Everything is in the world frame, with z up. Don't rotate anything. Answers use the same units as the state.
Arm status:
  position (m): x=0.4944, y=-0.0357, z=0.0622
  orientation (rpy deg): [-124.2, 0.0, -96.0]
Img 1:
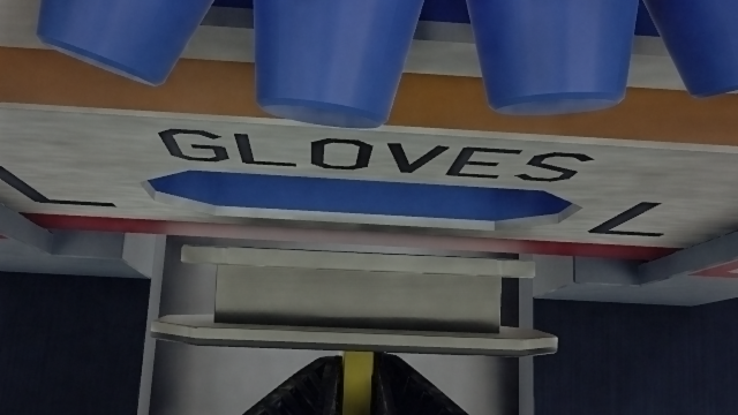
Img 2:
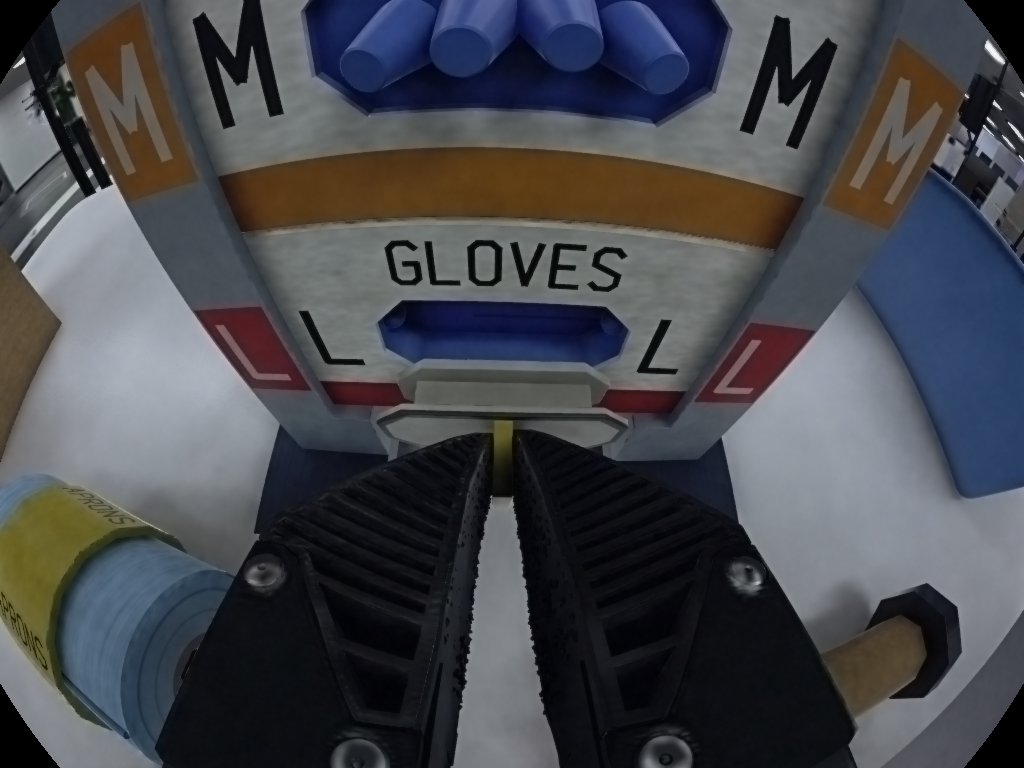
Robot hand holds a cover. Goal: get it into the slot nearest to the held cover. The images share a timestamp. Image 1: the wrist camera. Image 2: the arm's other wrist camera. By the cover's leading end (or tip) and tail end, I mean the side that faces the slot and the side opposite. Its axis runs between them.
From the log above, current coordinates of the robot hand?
x=0.4944, y=-0.0357, z=0.0622

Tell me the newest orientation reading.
[-124.2, 0.0, -96.0]
